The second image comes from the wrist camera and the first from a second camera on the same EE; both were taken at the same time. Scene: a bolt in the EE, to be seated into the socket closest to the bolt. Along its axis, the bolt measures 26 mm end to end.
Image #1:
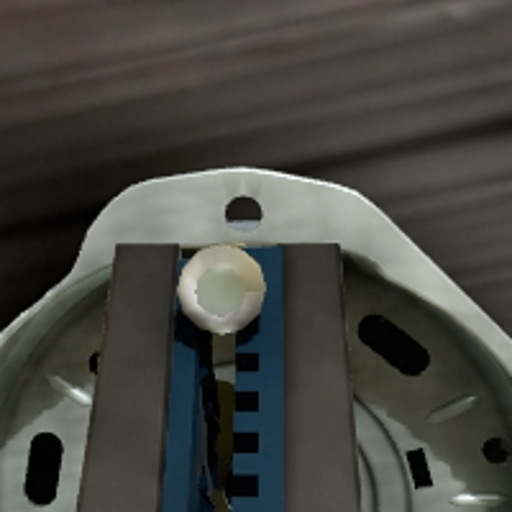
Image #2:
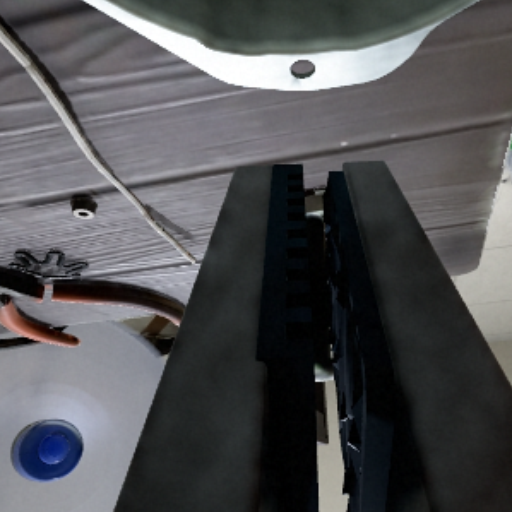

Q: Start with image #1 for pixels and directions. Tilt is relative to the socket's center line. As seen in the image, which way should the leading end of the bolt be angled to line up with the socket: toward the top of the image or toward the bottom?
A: top
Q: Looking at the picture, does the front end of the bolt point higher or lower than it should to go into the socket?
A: lower
